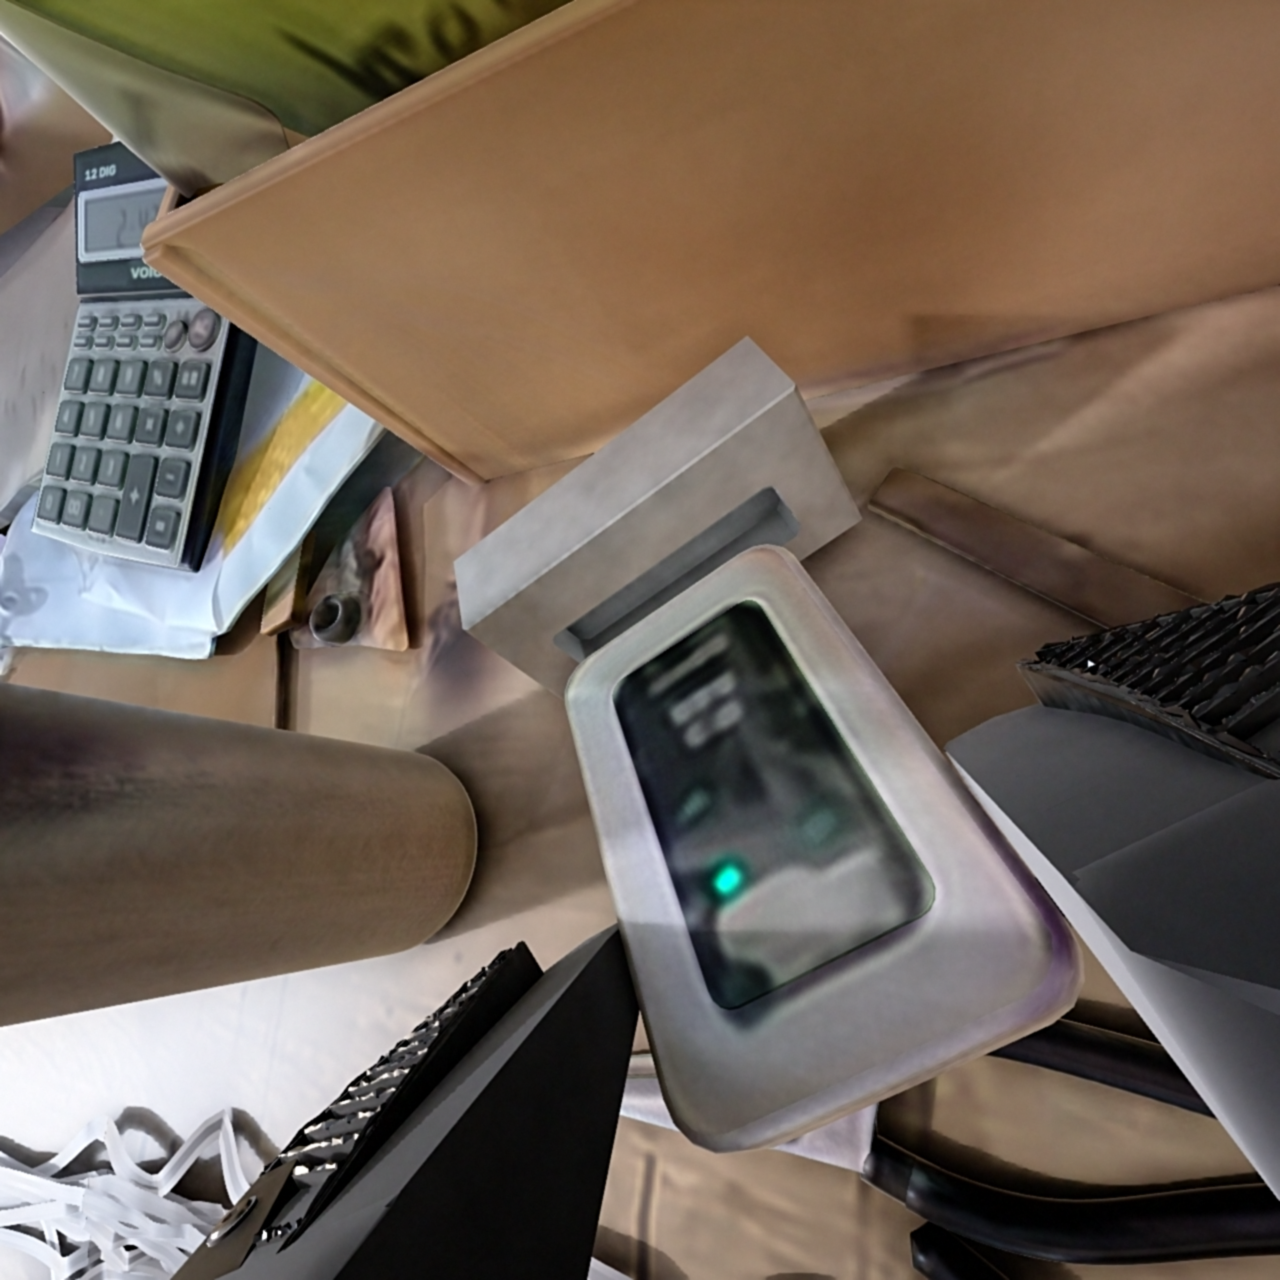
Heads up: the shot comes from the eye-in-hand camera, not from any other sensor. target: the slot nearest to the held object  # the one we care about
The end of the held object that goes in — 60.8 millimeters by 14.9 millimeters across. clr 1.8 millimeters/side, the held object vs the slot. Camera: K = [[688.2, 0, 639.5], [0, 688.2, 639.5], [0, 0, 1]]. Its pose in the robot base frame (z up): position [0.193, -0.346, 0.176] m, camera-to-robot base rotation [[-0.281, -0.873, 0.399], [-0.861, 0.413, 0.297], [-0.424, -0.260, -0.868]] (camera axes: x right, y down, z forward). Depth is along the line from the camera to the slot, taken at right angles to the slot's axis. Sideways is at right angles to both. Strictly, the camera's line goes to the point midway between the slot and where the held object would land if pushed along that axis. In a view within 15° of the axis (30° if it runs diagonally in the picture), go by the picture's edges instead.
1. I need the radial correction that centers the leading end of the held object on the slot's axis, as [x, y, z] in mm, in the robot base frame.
[0.4, -3.7, -0.8]
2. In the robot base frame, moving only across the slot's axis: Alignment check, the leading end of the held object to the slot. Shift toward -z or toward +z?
-z
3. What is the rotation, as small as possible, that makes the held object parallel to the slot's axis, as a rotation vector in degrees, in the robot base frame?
[0, -1, 0]
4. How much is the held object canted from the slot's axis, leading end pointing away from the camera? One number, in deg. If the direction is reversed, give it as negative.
1
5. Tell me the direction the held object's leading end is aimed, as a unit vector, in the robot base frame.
[0.94, 0.16, -0.32]
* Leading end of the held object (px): (673,619)
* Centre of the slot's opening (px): (675,585)
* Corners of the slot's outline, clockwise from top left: (548,639), (773,480), (804,531), (592,674)
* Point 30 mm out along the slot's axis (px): (718,674)
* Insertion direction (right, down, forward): [-0.27, -0.68, 0.69]
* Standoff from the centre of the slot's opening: 10 mm
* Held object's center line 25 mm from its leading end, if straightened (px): (710,698)
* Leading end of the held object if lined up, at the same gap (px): (688,612)
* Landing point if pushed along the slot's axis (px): (661,592)
